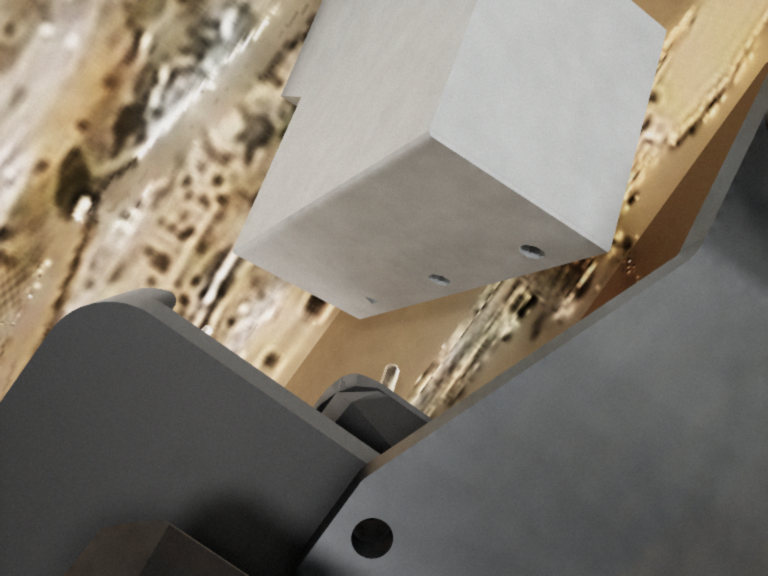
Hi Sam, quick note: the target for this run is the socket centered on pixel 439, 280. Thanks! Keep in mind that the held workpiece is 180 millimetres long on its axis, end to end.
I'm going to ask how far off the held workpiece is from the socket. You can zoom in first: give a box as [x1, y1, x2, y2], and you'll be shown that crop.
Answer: [340, 250, 490, 400]
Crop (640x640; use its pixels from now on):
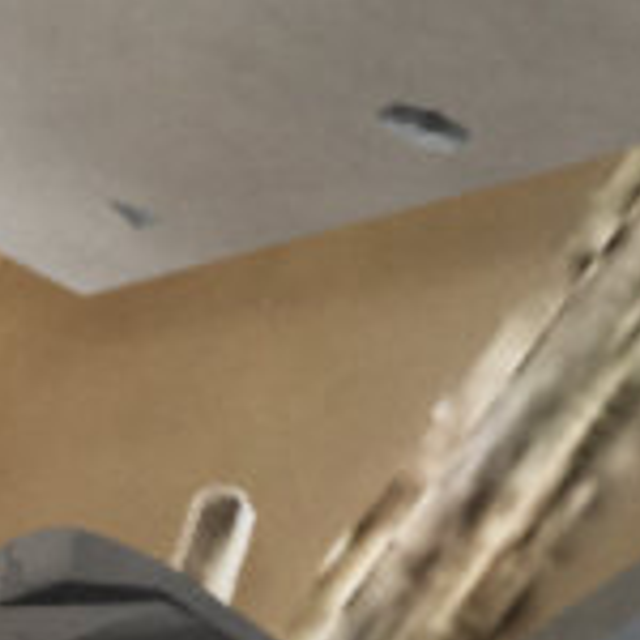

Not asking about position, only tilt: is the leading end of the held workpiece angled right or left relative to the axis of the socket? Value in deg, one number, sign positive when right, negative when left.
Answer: -1

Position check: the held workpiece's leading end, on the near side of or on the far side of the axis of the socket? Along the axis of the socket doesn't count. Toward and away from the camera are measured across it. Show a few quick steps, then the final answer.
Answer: Leading end at (229, 492), socket at (425, 128)
Gap along the axis ≈ 17.4 mm
Pushed straight in, it lands at (325, 213)
Its miss has a component of 112.2 px to the far side
Scale that way ≈ 6.57 px/mm
Offset = 112.2 / 6.57 = 17.1 mm
=> far side

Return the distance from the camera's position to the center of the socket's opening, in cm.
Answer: 17.7 cm

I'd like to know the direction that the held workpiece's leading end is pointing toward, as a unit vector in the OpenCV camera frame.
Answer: [0.29, -0.85, 0.44]

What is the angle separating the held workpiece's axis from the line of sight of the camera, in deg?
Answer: 69

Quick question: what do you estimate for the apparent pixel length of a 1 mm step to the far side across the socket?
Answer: 7.2

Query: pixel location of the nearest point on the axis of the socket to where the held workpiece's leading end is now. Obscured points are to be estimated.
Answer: (322, 430)
